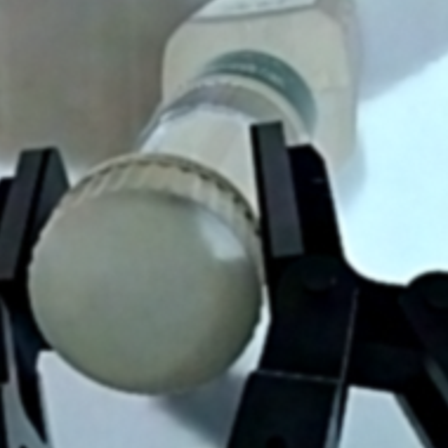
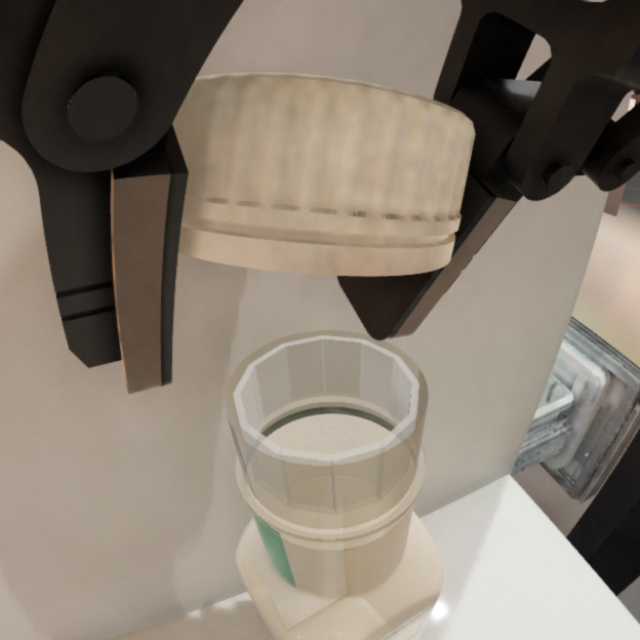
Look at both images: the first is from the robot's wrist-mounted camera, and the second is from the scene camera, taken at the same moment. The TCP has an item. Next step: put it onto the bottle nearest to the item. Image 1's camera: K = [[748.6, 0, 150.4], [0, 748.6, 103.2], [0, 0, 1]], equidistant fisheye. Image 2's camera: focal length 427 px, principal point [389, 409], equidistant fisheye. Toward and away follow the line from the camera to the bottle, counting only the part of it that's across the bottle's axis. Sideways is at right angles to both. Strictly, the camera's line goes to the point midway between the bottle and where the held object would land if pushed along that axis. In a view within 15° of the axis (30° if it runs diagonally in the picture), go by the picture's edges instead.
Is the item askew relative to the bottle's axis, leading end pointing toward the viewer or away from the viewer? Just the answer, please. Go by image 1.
Away

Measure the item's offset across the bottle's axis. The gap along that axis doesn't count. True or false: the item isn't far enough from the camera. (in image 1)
False

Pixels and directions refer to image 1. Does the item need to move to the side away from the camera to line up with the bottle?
No

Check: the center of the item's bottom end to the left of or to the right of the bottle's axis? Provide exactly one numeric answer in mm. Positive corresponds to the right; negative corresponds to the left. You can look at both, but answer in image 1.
-2.0
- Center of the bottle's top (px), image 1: [210, 185]
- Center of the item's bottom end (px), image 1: [156, 256]
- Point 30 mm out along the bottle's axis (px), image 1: [176, 243]
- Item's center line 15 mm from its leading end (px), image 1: [146, 290]
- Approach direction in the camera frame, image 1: [0.28, -0.26, 0.92]
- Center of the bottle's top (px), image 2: [326, 387]
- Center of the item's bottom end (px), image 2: [304, 230]
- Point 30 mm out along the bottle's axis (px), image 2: [322, 235]
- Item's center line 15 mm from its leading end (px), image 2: [318, 125]
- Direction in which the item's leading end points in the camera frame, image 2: [-0.17, 0.81, 0.57]
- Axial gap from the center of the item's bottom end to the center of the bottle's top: 32.0 mm
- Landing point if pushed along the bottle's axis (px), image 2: [313, 399]
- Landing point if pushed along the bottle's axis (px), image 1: [195, 193]

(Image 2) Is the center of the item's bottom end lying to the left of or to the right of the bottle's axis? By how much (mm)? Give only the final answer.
Left, 2.5 mm

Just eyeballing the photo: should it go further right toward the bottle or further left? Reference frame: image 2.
It should go further right.
